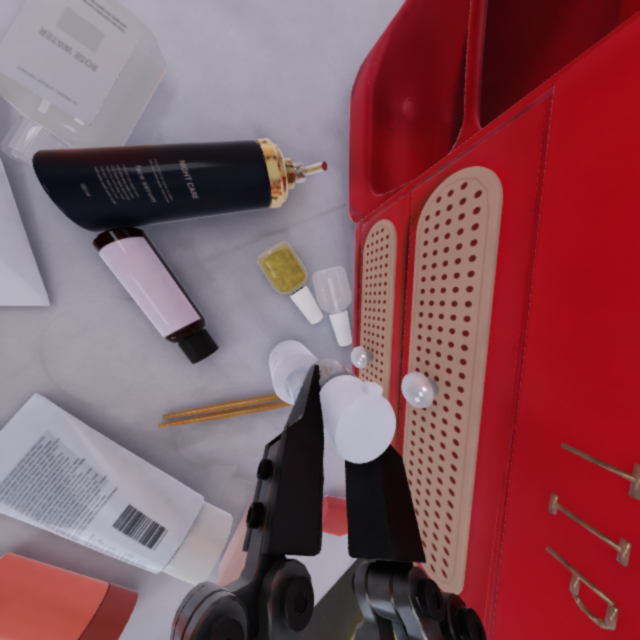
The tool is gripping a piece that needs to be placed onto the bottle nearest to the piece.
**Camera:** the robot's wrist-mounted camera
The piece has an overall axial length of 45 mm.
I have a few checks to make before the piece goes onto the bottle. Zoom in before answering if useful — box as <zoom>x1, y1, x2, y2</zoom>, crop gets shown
<zoom>230, 310, 380, 460</zoom>
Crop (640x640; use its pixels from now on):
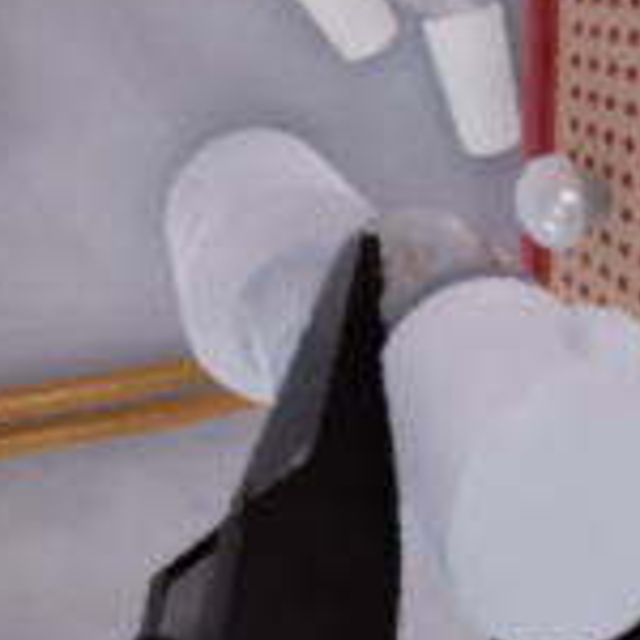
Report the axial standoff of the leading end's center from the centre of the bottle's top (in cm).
1.32
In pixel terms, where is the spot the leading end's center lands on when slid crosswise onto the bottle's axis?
(362, 416)
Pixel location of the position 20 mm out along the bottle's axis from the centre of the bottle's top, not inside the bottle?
(378, 445)
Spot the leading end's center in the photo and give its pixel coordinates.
(402, 302)
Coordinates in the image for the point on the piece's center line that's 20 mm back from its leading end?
(463, 373)
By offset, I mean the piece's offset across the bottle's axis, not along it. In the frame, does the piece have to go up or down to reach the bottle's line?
It has to go down in the frame.
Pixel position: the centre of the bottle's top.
(337, 368)
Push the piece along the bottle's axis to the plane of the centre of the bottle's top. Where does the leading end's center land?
(372, 266)
